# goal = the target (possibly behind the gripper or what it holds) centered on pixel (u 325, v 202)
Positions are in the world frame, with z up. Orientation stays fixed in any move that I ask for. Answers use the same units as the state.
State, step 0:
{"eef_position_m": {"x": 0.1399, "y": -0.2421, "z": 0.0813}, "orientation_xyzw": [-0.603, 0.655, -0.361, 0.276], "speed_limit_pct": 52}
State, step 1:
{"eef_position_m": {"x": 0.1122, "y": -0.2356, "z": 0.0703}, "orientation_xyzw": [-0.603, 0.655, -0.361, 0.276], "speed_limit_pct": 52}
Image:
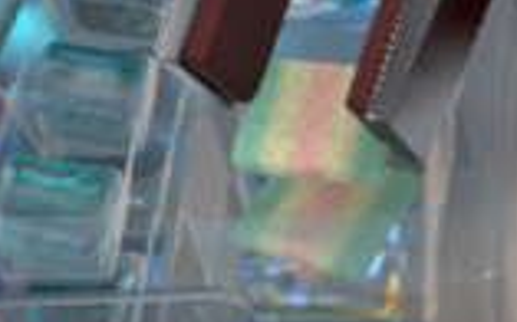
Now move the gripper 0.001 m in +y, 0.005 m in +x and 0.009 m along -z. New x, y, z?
{"x": 0.1172, "y": -0.2346, "z": 0.0613}
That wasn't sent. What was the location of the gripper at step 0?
{"x": 0.1399, "y": -0.2421, "z": 0.0813}
